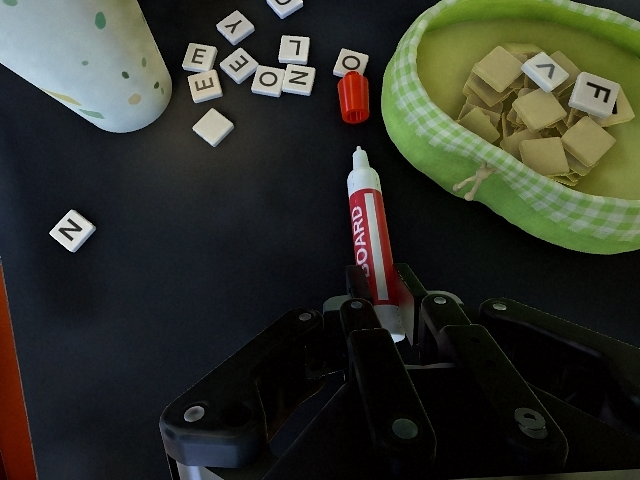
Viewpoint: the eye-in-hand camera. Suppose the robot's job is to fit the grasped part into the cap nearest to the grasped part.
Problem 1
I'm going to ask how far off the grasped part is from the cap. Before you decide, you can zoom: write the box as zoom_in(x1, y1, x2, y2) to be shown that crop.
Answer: zoom_in(300, 100, 420, 220)
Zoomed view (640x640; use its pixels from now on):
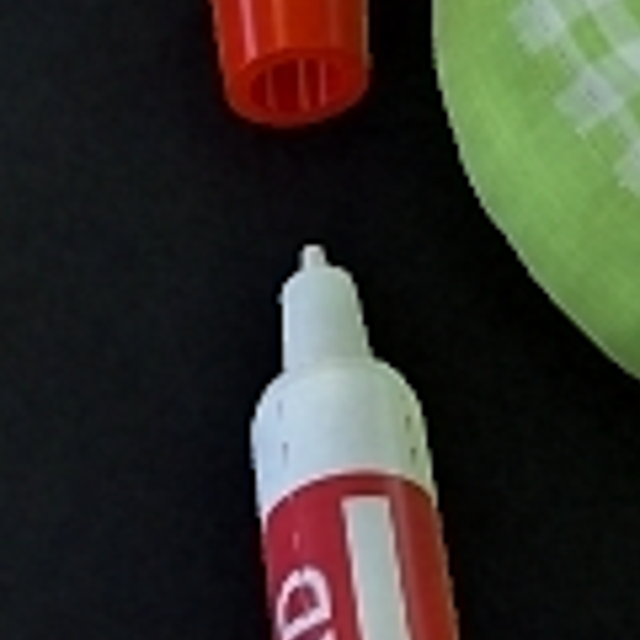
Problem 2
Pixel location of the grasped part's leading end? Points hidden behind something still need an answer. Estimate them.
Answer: [312, 249]
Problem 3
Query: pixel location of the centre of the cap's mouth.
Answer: [297, 87]
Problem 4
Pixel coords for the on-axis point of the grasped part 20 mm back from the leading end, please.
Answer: [331, 388]
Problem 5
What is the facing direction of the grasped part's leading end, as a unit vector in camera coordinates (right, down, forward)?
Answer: [-0.05, -0.87, 0.49]
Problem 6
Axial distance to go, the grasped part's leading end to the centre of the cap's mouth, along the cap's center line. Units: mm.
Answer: 18.2 mm
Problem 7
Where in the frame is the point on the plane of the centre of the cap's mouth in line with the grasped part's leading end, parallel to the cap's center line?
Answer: [298, 104]
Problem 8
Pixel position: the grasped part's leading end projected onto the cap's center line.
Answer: [311, 234]
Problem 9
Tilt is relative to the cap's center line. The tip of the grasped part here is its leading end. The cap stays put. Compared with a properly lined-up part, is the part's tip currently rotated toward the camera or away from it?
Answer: The tip is rotated 16° away from the camera.
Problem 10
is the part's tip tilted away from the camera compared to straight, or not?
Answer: yes
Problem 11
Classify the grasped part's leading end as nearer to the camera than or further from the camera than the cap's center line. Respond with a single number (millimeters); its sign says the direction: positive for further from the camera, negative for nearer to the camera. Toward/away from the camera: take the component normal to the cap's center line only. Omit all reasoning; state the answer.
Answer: 3.6
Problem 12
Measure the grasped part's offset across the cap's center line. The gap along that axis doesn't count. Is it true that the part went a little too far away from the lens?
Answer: Yes
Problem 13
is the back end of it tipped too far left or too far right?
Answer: right
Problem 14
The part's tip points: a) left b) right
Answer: a
